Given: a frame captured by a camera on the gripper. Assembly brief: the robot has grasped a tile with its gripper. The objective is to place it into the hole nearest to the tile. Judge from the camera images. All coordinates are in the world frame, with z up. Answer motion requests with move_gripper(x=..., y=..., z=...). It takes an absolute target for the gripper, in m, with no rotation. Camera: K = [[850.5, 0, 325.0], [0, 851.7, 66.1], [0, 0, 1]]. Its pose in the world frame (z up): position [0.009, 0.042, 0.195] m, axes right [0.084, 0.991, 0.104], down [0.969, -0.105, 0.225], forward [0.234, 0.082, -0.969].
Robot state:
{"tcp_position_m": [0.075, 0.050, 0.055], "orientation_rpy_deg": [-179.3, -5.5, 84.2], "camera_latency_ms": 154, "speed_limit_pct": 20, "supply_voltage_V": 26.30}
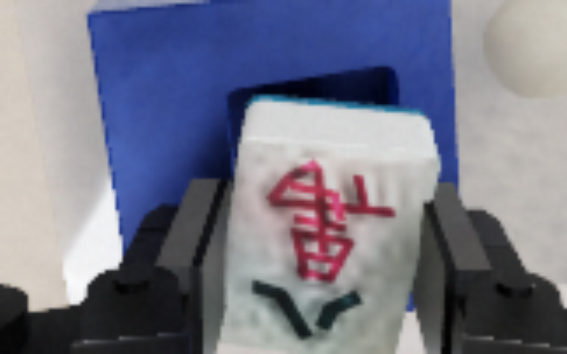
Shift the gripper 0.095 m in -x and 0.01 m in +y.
move_gripper(x=-0.020, y=0.060, z=0.055)
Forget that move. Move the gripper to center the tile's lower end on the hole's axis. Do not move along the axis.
move_gripper(x=0.075, y=0.050, z=0.055)
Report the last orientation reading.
[-179.3, -5.5, 84.2]
